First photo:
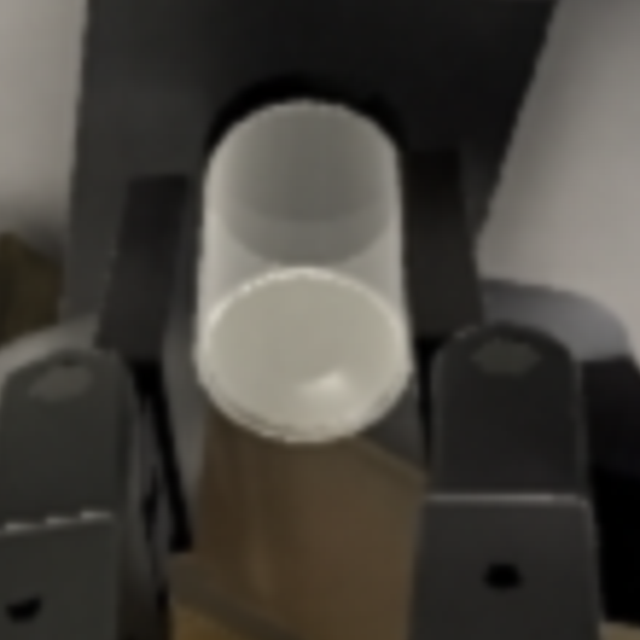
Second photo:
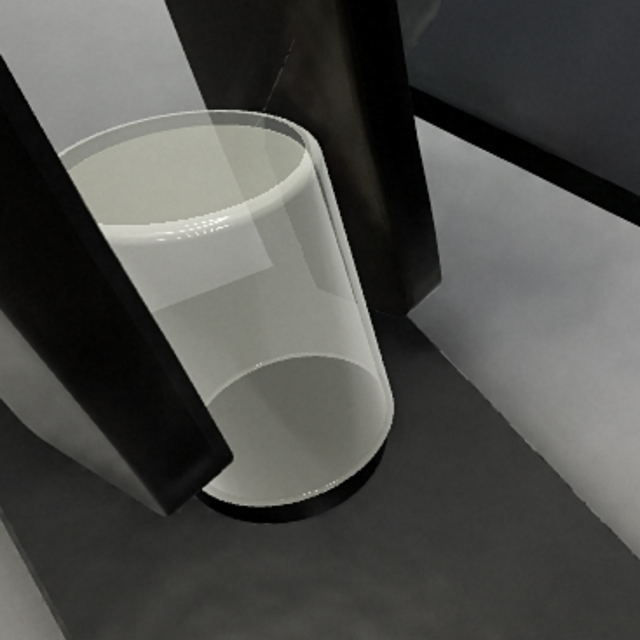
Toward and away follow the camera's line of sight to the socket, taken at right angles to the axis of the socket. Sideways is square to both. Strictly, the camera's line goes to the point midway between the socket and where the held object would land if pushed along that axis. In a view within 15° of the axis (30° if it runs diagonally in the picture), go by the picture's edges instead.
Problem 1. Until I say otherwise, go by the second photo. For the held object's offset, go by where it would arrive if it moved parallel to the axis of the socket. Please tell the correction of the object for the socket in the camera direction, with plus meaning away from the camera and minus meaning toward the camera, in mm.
+1.7 mm
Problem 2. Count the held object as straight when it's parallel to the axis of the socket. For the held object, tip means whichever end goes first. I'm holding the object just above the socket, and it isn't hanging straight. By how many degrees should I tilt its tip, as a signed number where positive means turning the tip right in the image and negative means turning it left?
-8°
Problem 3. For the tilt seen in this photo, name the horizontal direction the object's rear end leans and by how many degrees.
Left, 8°
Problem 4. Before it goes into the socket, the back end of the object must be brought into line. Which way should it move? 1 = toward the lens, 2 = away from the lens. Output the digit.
1
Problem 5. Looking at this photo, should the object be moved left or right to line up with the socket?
It should be moved left.
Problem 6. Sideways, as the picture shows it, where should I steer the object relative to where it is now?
Further left
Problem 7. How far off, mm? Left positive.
-0.8 mm
